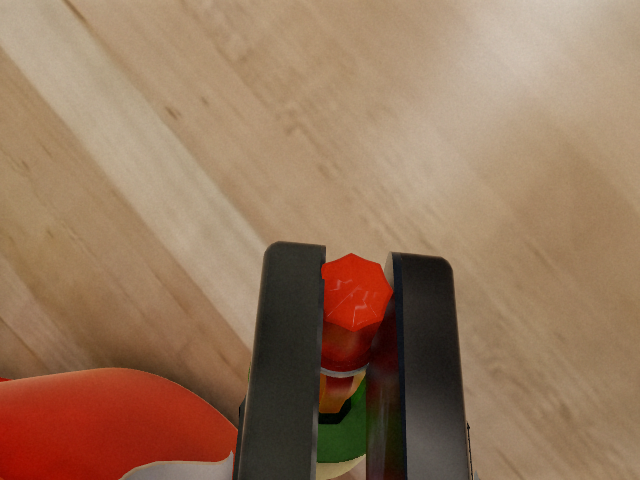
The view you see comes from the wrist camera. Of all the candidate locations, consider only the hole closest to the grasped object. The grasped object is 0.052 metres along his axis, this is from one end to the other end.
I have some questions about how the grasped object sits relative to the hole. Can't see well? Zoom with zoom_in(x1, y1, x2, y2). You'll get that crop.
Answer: zoom_in(240, 270, 450, 480)
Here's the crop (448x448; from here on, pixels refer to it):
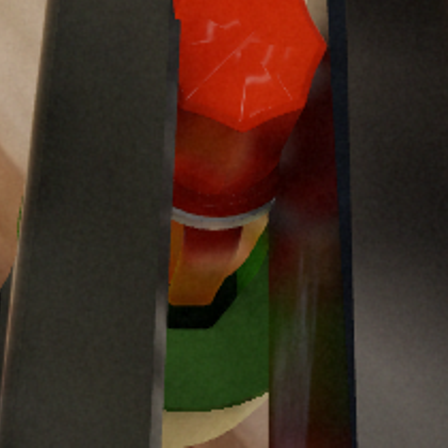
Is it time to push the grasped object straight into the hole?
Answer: Yes. It's lined up and straight, so push it straight in.
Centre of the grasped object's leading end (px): (188, 225)
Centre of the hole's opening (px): (187, 234)
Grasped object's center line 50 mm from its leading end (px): (237, 69)
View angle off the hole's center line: 11.0°
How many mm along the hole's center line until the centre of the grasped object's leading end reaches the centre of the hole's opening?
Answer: Unclear from nearly end-on: about 0 to 11 mm. A look from the side would help.
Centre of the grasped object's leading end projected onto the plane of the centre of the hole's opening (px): (186, 232)
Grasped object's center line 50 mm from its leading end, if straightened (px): (246, 39)
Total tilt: 1.9°
